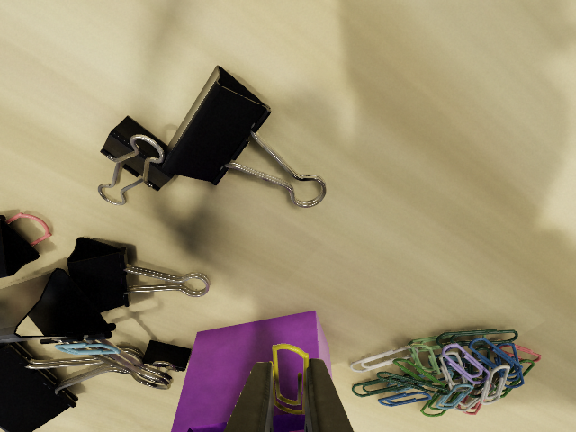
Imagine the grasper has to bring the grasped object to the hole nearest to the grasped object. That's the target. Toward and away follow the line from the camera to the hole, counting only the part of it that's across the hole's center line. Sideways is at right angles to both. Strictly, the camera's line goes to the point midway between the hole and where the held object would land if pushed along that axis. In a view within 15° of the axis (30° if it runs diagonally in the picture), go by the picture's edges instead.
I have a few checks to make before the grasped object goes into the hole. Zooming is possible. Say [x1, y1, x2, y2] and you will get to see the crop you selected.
[190, 292, 330, 432]
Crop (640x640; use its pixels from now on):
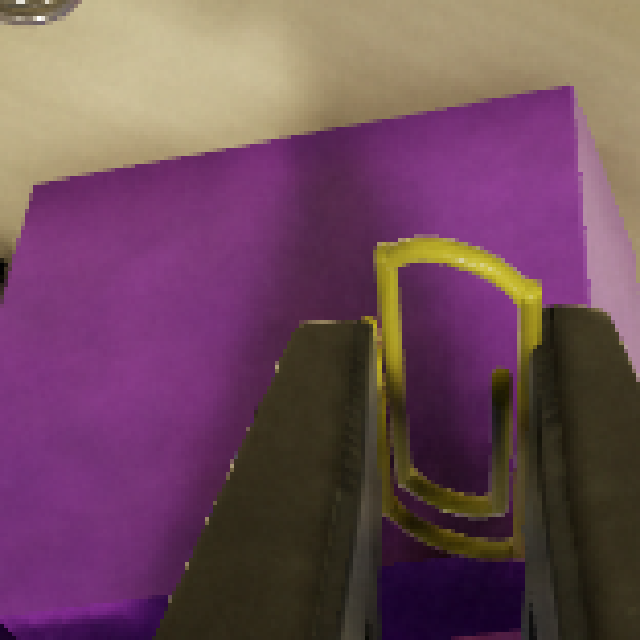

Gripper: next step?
Tilt the grasped object's back end 10° left and 12° farther from the camera, pivoting on its leading end. Roll it 17° counterclockwise, as seen from its back end. Move the grasped object 3 mm left. Then push it straight in.

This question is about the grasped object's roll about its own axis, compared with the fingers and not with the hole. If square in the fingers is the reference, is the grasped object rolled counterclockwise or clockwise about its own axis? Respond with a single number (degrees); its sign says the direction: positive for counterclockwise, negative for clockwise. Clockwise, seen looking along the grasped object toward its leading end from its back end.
-17
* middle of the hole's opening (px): (428, 599)
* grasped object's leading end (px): (453, 547)
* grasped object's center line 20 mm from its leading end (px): (449, 420)
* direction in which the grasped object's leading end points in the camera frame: [0.01, 0.77, 0.64]
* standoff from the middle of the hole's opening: 1 mm
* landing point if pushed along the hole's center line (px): (456, 553)
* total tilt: 16°
